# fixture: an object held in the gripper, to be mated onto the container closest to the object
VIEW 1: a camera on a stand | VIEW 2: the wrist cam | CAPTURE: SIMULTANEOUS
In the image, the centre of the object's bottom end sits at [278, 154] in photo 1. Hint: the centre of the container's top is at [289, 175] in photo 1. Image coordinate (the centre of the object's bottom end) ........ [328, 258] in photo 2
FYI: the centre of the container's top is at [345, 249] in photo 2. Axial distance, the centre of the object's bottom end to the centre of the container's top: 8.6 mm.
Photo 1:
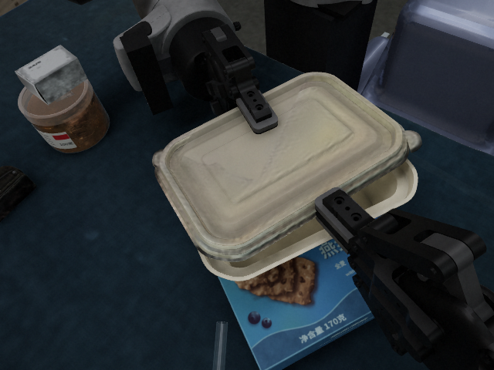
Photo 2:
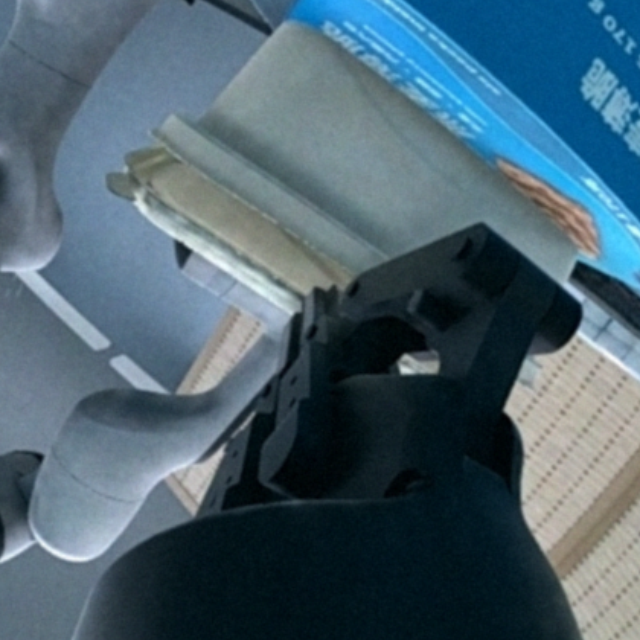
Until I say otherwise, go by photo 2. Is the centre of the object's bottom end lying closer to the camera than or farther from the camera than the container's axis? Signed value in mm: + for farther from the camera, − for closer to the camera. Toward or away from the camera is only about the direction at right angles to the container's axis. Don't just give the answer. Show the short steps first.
Photo 2: leading end at [328, 258], container at [345, 249]
Photo 1: leading end at [278, 154], container at [289, 175]
Let g be the gap along the axis, d the offset away from photo 2's camera, and s the offset to the right in photo 2
s ≈ -3.8 mm
In photo 2 it looks 7.3 mm out along the axis: 1.0 g - 0.08 d = 7.3
In photo 1 it looks -9.7 mm across the axis (right is positive): -0.73 d - 0.68 s = -9.7
Solving: g = 8.6 mm, d = 16.8 mm
=> 16.8

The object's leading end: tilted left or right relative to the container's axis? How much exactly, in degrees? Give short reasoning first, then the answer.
Leading end at [328, 258]
10 mm back along its center line: [315, 275]
If it were straight, that would be at [315, 276]
The difference has a component of 0.4 px left
At about 2.22 px/mm, that's 0.4 / 2.22 = 0.2 mm
Its back end leans asin(0.2 / 10) = 1° that way, so its leading end points right
=> 1 deg right

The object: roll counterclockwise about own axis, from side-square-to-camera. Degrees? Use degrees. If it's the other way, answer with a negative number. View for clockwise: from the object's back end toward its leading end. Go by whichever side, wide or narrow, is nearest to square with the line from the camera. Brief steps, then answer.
Across its leading end, its midline runs from [154, 142] to [480, 362]
Square to the camera, that would run from [167, 141] to [487, 377]
So it's rolled about 11° clockwise
=> -11

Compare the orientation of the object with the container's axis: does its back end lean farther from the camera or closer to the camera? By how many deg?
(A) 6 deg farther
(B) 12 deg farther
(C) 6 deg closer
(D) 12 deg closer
A

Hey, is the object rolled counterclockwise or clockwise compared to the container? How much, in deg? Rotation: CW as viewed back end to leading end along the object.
6 deg counterclockwise
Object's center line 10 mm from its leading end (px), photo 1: [277, 145]
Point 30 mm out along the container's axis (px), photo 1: [290, 152]
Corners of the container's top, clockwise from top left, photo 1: [160, 162], [343, 86], [435, 189], [216, 296]
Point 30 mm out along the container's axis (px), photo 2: [303, 307]
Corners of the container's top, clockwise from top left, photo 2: [134, 132], [175, 125], [444, 308], [558, 415]
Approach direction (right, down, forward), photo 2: [0.58, -0.80, -0.16]
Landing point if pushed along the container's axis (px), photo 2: [339, 242]
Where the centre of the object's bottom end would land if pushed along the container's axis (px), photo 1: [278, 160]

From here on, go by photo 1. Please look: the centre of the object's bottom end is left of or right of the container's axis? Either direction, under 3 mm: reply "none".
Left

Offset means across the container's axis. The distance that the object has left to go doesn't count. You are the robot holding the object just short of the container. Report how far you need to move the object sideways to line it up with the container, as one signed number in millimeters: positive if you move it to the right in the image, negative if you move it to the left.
+9.3 mm
